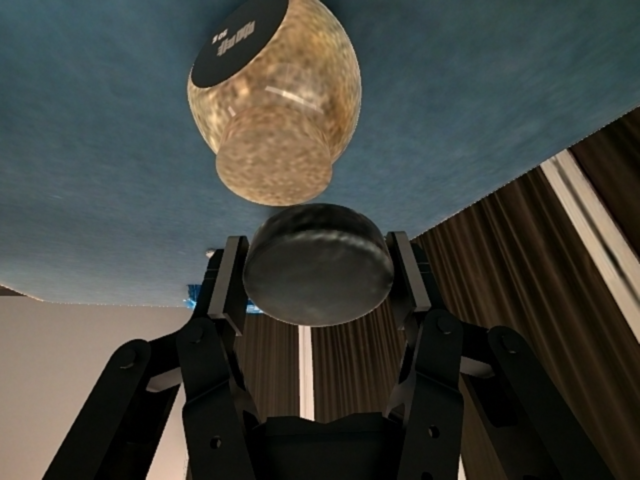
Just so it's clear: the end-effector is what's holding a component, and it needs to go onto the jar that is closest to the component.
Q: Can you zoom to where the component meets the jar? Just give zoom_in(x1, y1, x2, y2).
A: zoom_in(140, 70, 490, 420)
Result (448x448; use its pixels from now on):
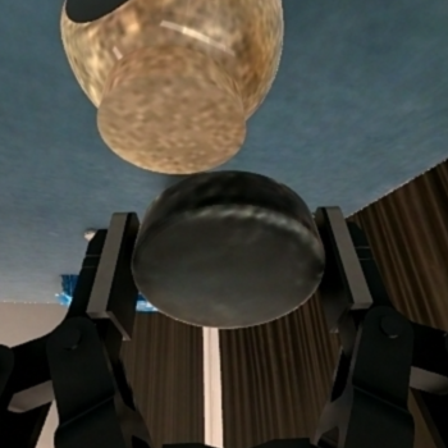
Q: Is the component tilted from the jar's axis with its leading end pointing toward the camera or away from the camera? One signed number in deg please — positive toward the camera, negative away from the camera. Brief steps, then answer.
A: If it were straight, the component would be seen about 69° from end-on
It's seen about 45° from end-on
Its back end leans 69 - 45 = 24° toward the camera, so its leading end points away from the camera
Final answer: -24
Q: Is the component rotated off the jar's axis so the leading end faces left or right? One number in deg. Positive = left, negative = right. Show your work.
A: Leading end at (227, 243)
10 mm back along its center line: (228, 264)
If it were straight, that would be at (229, 269)
The difference has a component of 1.2 px left
At about 2.81 px/mm, that's 1.2 / 2.81 = 0.4 mm
Its back end leans asin(0.4 / 10) = 2° that way, so its leading end points right
Final answer: -2
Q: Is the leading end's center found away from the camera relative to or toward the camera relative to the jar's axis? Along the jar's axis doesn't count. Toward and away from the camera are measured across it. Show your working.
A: Leading end at (227, 243), jar at (174, 134)
Gap along the axis ≈ 38.4 mm
Pushed straight on, it lands at (223, 159)
Its miss has a component of 24.7 px away from the camera
Scale that way ≈ 1.57 px/mm
Offset = 24.7 / 1.57 = 15.7 mm
Final answer: Away
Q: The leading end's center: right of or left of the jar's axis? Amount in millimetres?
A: 19.4 mm right
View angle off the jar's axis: 50°
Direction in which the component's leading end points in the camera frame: [-0.04, -0.65, 0.76]
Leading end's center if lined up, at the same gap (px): (171, 227)
